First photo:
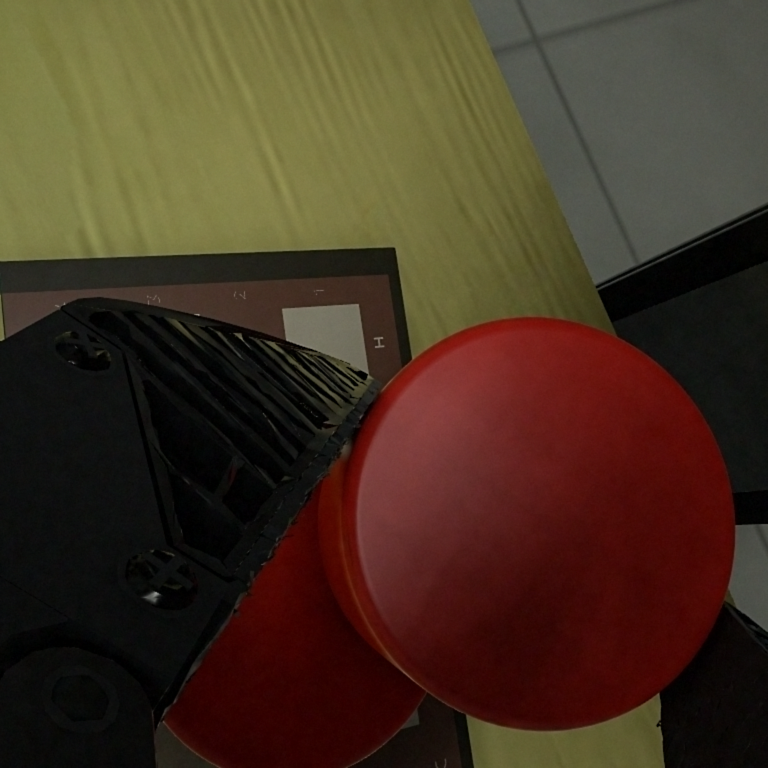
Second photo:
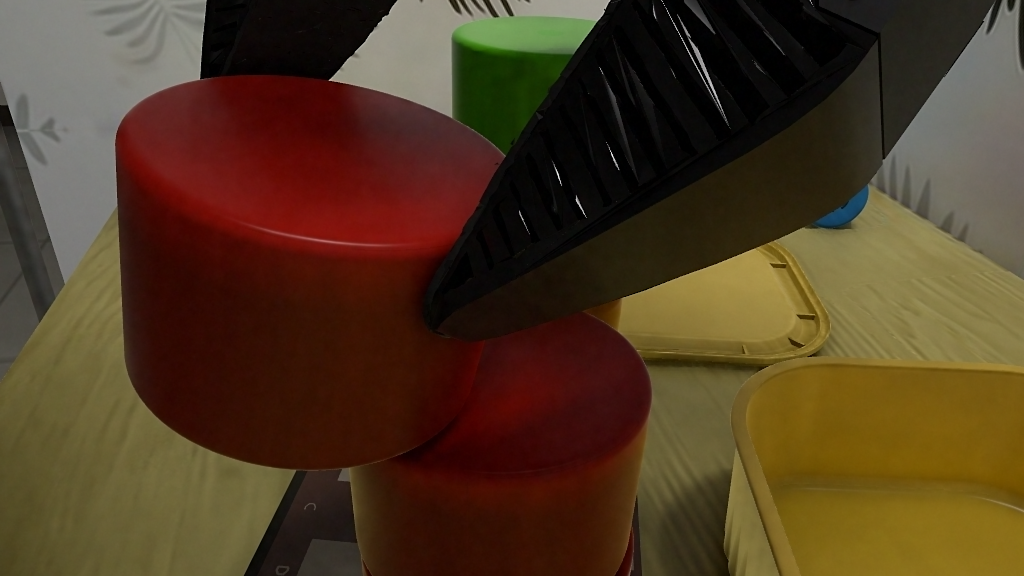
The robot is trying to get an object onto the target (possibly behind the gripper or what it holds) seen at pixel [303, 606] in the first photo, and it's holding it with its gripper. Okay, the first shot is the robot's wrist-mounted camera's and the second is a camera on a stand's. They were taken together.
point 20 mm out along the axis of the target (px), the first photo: (343, 613)
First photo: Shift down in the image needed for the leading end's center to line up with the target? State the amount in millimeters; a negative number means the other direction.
14.6
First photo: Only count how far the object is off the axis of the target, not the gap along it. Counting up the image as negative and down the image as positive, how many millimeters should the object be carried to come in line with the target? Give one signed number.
+14.6 mm
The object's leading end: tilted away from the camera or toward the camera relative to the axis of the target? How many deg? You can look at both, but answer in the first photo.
12 degrees away
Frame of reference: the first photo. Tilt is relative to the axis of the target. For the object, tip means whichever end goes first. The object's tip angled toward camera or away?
away
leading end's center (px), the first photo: (474, 521)
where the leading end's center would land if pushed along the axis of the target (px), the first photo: (457, 522)
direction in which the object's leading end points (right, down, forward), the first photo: [-0.17, 0.17, 0.97]
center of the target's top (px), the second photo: (498, 366)
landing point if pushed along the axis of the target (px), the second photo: (314, 383)
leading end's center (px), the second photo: (310, 350)
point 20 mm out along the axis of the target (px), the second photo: (501, 266)
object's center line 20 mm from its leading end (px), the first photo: (510, 518)
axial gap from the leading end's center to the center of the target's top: 6.6 mm
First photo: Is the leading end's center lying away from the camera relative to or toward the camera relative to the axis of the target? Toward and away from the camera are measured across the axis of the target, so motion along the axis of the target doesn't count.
away
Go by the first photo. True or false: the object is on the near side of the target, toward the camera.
False
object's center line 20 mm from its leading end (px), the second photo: (323, 246)
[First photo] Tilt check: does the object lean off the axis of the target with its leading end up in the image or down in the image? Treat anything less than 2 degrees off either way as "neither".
neither
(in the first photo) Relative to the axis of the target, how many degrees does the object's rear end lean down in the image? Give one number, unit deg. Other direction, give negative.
1
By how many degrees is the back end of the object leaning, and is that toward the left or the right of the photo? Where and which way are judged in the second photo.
11°, toward the right.
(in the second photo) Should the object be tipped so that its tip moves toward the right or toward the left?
Its tip should move toward the right.
